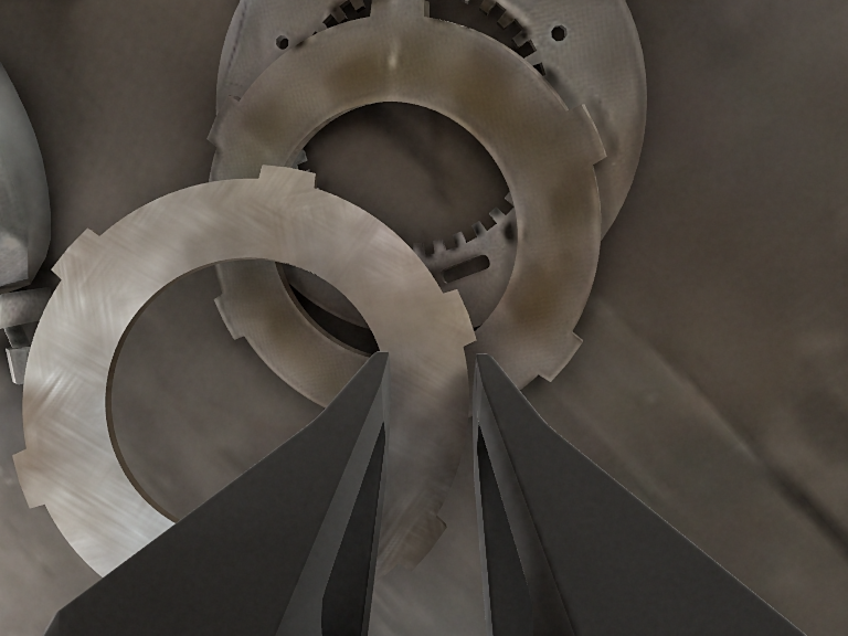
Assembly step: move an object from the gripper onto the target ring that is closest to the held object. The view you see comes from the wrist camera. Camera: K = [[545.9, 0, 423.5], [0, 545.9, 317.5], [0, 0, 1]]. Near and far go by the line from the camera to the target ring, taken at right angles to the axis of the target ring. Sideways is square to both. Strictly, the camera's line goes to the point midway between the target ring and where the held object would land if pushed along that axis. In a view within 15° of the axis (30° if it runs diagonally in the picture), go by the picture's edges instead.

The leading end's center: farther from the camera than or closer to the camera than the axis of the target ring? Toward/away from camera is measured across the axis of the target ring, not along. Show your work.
Leading end at (250, 396), target ring at (385, 236)
Gap along the axis ≈ 21.6 mm
Pushed straight on, it lands at (294, 369)
Its miss has a component of 136.2 px farther from the camera
Scale that way ≈ 3.72 px/mm
Offset = 136.2 / 3.72 = 36.6 mm
Answer: Farther

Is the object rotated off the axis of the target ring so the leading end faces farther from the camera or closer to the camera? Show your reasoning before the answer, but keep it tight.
If it were straight, the object would be seen about 36° from end-on
It's seen about 18° from end-on
Its rear end leans 36 - 18 = 18° closer to the camera, so its leading end points farther from the camera
Answer: Farther

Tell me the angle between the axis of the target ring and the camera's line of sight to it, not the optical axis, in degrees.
17°
